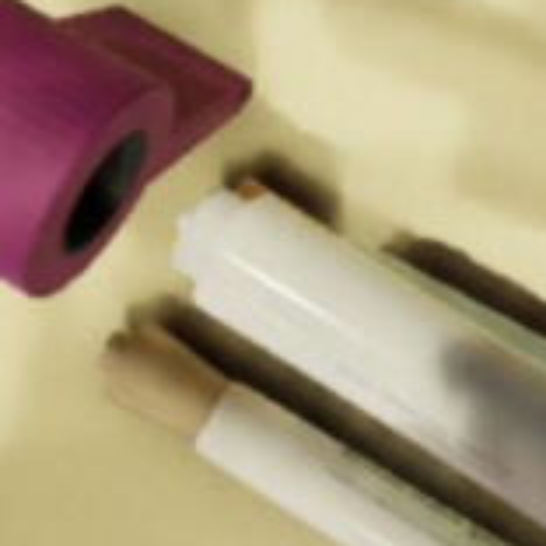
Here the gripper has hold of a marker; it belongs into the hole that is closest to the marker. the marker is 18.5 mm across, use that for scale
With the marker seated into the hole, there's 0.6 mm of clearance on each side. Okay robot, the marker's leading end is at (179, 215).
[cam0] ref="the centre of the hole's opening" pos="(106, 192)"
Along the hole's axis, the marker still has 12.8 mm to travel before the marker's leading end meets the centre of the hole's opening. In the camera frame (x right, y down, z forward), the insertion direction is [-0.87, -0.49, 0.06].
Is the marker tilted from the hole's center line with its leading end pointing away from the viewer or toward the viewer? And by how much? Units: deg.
away, 9.2 degrees
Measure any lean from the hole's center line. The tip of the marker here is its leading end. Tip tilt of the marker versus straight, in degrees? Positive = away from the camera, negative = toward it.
+9.2°
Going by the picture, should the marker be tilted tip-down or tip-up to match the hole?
tip-down
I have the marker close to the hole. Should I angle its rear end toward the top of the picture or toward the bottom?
Top
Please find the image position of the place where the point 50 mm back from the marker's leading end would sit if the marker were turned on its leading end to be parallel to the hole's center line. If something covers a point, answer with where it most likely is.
(484, 393)
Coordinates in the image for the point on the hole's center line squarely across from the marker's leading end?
(179, 234)
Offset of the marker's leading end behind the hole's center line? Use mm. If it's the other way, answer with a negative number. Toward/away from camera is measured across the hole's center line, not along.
-6.7
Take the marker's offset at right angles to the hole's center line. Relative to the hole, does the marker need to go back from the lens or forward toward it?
Back from the lens, 6.7 mm.
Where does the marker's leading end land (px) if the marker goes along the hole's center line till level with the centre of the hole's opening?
(103, 171)
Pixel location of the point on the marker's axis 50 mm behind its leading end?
(482, 405)
